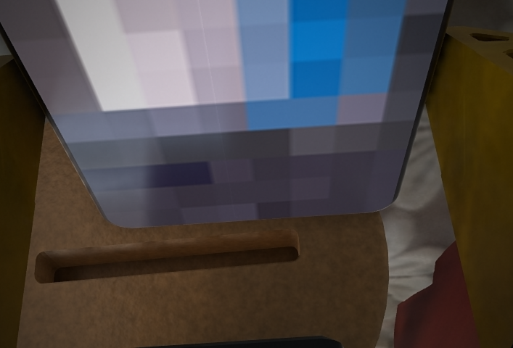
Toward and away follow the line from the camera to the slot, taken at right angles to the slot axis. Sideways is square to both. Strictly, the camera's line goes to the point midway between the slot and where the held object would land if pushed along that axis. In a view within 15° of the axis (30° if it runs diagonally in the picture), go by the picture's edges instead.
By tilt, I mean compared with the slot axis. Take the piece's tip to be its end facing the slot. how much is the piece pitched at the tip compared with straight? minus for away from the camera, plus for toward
+5°
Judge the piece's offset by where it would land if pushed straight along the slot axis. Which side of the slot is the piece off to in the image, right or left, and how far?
Right, 26.5 mm
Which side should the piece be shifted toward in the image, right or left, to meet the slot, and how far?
Left, 26.5 mm
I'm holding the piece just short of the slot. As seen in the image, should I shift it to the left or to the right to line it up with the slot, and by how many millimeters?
To the left, 26.5 mm
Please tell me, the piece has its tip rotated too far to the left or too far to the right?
Too far to the left.
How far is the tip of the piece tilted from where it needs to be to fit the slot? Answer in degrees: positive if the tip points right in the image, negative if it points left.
-3°
